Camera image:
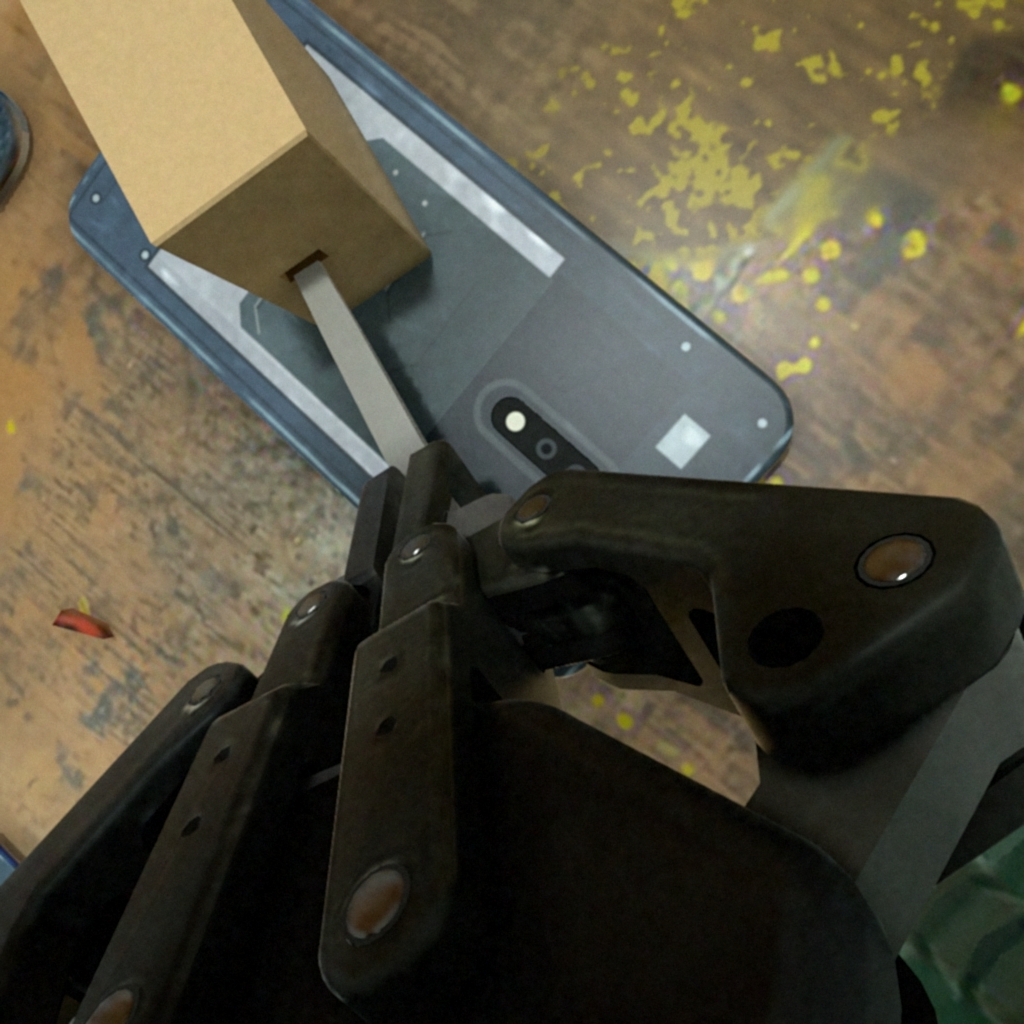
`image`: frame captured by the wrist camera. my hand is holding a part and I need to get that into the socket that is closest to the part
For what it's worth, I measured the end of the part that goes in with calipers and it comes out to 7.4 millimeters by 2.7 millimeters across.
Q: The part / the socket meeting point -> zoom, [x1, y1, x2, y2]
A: [220, 190, 450, 420]
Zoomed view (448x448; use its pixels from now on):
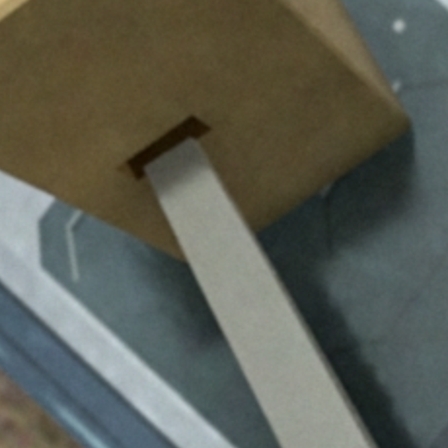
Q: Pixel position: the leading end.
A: (170, 154)
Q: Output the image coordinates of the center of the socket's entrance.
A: (164, 148)
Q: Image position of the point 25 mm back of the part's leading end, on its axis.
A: (290, 375)
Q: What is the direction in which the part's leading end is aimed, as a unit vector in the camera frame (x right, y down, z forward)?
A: [-0.48, -0.88, 0.05]
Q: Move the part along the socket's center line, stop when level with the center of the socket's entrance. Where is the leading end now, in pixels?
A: (167, 149)
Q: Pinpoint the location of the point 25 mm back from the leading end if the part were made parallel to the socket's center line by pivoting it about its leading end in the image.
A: (291, 370)
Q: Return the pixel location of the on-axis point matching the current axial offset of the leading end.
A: (167, 154)
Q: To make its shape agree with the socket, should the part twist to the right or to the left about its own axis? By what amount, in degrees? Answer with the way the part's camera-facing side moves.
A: Left, 1°
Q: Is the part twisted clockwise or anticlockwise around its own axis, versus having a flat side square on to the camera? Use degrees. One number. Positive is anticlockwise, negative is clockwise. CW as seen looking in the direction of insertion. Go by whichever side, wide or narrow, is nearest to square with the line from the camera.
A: 14
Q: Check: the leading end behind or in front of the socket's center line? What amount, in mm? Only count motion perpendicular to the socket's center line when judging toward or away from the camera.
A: 0 mm
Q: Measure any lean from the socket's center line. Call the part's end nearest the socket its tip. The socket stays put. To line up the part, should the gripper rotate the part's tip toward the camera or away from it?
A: Rotate the tip 3° away from the camera.
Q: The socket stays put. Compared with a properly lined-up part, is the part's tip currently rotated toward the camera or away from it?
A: The tip is rotated 3° toward the camera.
